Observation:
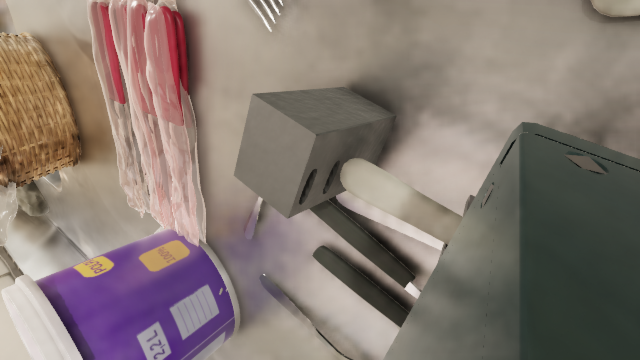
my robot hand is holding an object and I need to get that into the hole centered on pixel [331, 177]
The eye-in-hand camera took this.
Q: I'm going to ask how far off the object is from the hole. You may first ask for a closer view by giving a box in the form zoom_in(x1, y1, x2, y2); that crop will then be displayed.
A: zoom_in(310, 70, 510, 270)
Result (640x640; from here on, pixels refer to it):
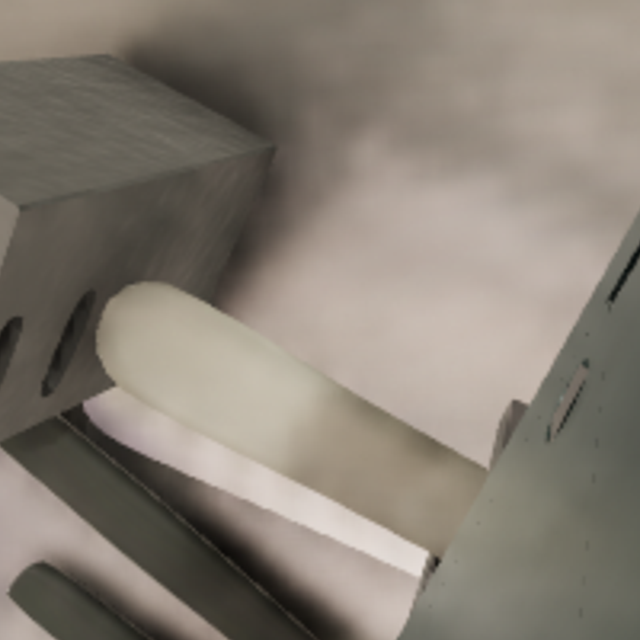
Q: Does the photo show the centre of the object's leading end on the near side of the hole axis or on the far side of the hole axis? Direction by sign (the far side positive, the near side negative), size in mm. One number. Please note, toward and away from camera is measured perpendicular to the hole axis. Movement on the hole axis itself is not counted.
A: -2
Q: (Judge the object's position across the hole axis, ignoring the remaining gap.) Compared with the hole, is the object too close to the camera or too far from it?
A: Too close
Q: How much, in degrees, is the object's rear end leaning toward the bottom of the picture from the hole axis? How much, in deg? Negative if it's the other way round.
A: -4
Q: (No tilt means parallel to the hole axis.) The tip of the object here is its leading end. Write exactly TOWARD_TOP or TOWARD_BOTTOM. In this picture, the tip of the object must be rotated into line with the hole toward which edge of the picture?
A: TOWARD_TOP
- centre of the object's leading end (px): x=102, y=315
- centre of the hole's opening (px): x=68, y=344
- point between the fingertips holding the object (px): x=553, y=516
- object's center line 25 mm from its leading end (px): x=241, y=392
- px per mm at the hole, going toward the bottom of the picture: 6.3
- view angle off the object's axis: 69 degrees
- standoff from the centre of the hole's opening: 3 mm
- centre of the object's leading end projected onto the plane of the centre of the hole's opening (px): x=88, y=305
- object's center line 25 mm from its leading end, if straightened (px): x=233, y=402
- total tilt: 5 degrees
